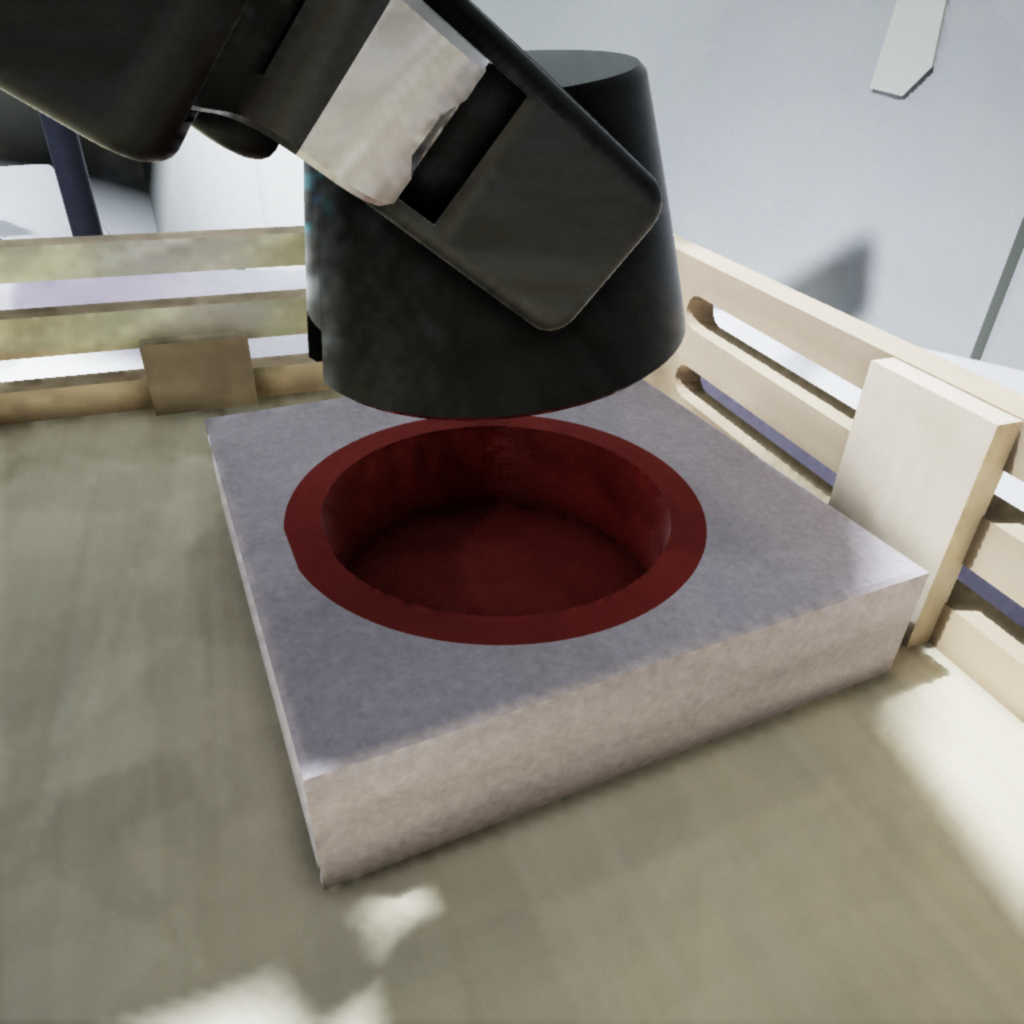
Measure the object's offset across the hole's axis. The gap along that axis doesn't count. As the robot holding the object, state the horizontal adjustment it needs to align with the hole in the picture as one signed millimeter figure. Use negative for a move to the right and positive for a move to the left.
-1 mm

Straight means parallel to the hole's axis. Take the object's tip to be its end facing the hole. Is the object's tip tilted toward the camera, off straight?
No.

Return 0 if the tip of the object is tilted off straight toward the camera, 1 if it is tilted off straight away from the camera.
1

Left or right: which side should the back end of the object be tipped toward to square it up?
Right

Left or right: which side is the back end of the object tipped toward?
Left

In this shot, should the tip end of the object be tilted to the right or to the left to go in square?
It should be tilted to the left.
